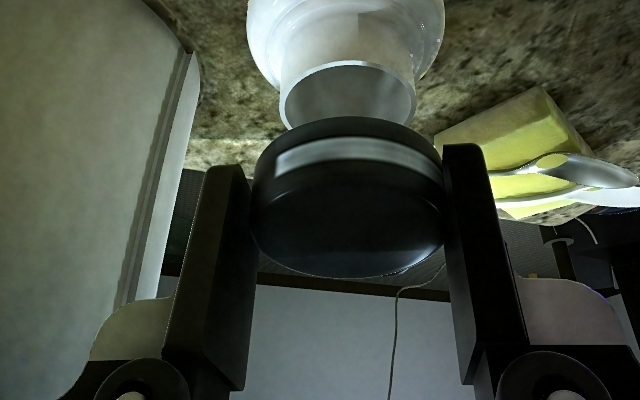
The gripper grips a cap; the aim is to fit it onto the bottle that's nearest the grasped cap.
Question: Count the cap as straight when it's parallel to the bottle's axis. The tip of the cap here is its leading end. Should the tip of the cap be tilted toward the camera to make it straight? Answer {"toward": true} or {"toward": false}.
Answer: {"toward": true}

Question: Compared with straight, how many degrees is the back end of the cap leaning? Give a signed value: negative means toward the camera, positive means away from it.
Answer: -7°

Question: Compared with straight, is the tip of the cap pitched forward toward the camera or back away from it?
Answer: The tip is pitched back away from the camera.

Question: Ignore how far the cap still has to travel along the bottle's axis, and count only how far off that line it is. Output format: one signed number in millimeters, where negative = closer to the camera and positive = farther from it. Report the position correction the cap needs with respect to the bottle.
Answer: -2
